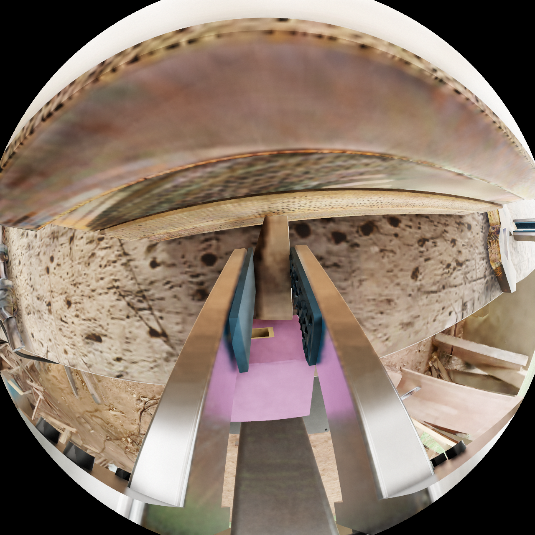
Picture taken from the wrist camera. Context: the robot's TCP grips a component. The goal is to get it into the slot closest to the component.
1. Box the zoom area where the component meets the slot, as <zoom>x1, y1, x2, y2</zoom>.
<zoom>180, 170, 380, 370</zoom>
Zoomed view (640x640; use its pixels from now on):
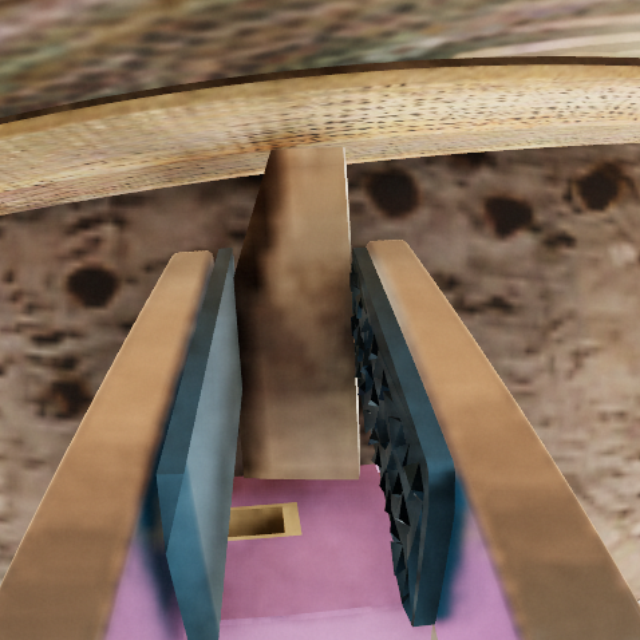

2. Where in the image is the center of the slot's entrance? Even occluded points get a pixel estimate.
x=219, y=524

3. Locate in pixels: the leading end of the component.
x=303, y=470

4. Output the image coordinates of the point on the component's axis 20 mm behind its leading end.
x=296, y=351

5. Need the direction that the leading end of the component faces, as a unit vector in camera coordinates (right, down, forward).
[0.06, 0.97, 0.24]

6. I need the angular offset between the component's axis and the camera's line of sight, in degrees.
62

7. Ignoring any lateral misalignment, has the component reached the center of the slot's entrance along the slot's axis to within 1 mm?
no

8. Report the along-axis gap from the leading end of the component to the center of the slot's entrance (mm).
5.1

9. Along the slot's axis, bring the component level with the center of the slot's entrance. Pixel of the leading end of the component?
x=304, y=498

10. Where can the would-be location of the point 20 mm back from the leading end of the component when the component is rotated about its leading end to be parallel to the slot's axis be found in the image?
x=295, y=351

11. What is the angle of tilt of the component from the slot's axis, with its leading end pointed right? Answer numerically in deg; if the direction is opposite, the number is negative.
0

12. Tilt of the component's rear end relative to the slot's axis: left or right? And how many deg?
0 degrees

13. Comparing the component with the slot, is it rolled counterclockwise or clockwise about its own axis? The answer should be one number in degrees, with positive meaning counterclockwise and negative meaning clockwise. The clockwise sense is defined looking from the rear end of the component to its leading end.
-11

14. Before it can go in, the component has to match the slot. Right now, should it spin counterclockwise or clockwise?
counterclockwise

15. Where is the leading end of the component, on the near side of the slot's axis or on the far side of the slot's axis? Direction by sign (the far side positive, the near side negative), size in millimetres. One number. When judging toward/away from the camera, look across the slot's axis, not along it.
5.5

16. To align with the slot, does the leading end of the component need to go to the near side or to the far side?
near side

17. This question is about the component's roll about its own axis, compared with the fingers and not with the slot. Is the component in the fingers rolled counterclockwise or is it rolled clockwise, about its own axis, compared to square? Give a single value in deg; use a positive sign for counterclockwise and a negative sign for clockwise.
-8

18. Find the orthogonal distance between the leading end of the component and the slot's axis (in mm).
14.8
